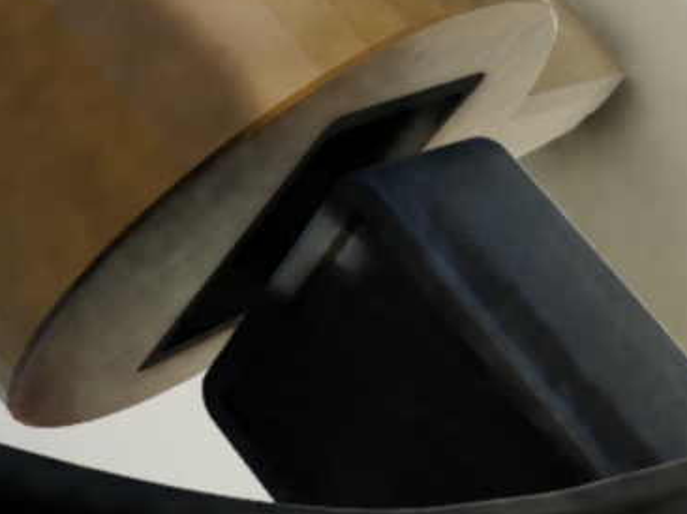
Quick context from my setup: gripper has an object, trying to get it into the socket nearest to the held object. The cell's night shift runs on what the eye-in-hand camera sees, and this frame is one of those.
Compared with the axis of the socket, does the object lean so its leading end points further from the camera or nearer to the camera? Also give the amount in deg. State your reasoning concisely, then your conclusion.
If it were straight, the object would be seen about 77° from end-on
It's seen about 72° from end-on
Its back end leans 77 - 72 = 5° nearer to the camera, so its leading end points further from the camera
So: further, 5°

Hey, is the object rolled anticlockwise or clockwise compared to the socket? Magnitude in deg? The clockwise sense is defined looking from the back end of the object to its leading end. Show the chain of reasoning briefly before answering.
Across its leading end, its midline runs from (266, 352) to (416, 142)
Matched to the socket, that would run from (266, 352) to (415, 143)
So it's rolled about 0°
So: 0°

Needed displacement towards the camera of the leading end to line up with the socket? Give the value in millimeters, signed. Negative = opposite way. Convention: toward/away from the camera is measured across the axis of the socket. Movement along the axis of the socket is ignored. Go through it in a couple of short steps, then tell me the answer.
Leading end at (335, 255), socket at (310, 223)
Gap along the axis ≈ 7.9 mm
Pushed straight in, it lands at (300, 212)
Its miss has a component of 14.8 px nearer to the camera
Scale that way ≈ 1.78 px/mm
Offset = 14.8 / 1.78 = 8.3 mm
So: -8.3
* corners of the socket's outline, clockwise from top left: (328, 134), (468, 89), (297, 288), (155, 356)
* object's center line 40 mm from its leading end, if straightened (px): (515, 478)
